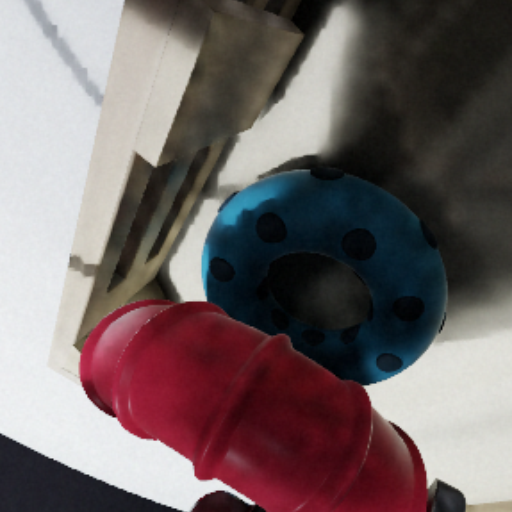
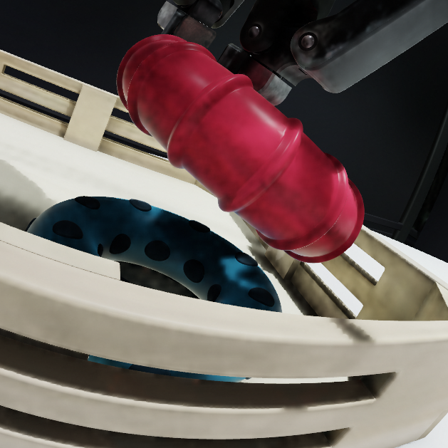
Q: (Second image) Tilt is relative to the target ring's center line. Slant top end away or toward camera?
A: toward
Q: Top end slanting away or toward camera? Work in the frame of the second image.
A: away
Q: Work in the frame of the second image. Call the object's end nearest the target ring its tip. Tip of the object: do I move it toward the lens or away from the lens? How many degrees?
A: Away from the lens, 5°
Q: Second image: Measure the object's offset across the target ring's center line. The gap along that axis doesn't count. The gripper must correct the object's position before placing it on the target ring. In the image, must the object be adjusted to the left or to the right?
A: To the left
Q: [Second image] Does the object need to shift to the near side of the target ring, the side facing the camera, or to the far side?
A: near
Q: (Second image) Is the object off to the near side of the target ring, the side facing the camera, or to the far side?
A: far
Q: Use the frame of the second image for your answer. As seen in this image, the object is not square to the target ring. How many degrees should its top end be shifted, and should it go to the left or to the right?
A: 18 degrees, to the left
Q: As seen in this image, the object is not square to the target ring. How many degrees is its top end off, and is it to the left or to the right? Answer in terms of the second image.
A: 18 degrees, to the right
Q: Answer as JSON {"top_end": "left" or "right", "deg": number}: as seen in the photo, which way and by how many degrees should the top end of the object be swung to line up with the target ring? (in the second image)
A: {"top_end": "left", "deg": 18}
